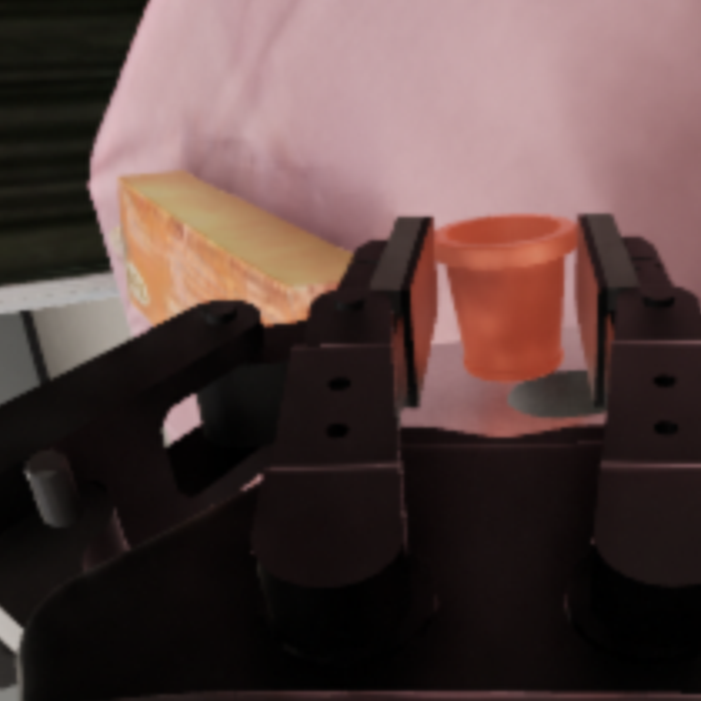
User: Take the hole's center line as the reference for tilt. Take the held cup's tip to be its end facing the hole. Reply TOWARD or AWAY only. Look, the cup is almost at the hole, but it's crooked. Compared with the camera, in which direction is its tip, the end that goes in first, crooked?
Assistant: AWAY

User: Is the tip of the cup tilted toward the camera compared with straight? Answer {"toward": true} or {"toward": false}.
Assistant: {"toward": false}

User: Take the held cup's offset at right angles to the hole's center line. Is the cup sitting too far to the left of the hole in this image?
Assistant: Yes

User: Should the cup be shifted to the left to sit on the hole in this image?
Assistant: No

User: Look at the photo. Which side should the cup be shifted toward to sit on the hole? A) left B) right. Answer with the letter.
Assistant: B

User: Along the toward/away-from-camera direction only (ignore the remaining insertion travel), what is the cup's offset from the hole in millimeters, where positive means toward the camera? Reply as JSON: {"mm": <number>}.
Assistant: {"mm": -4.5}

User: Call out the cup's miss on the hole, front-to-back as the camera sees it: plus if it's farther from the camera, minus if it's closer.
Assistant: +4.5 mm

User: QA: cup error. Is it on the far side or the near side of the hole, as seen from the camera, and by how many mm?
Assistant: Far side, 4.5 mm
